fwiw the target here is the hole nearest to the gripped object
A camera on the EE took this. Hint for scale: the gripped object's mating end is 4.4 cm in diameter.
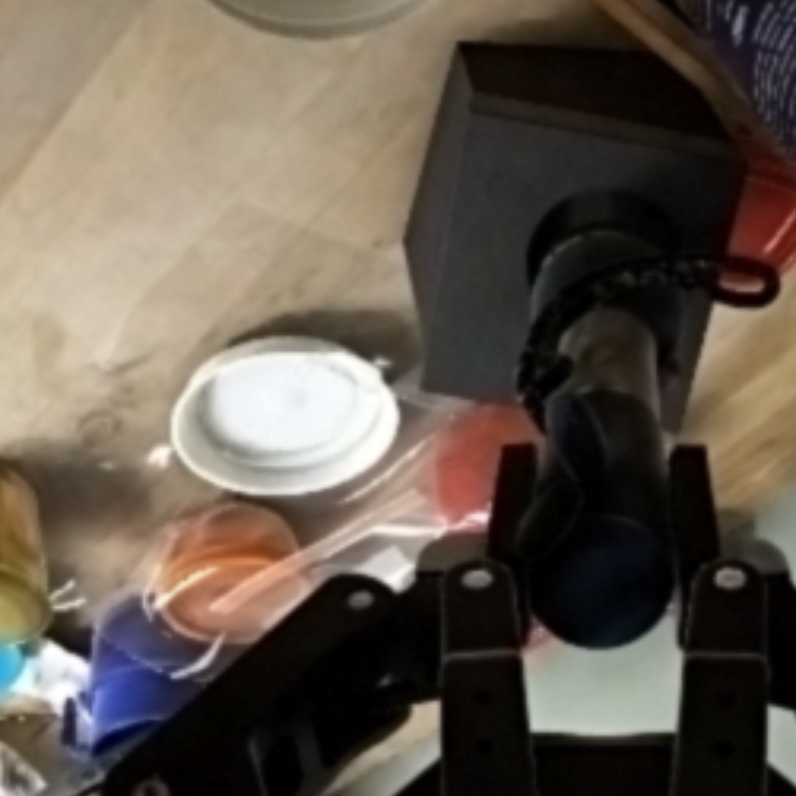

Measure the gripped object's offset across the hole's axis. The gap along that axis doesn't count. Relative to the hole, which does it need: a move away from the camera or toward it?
toward

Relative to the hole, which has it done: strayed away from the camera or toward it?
away

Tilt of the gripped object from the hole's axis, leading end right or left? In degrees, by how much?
Right, 3.6 degrees

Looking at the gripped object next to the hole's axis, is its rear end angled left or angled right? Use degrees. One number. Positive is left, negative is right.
3.6

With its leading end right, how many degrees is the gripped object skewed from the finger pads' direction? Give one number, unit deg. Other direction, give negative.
0.8
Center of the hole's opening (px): (606, 265)
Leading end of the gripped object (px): (608, 286)
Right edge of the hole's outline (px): (687, 251)
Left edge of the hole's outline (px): (526, 278)
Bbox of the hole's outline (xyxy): [526, 188, 686, 339]
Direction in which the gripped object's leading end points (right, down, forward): [0.03, -0.29, 0.96]

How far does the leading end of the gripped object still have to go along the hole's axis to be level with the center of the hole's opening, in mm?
Unclear at this size: roughly 0 to 34 mm. A closer look would settle it.
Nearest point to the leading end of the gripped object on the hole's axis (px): (608, 277)
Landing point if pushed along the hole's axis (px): (606, 274)
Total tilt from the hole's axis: 3.7 degrees
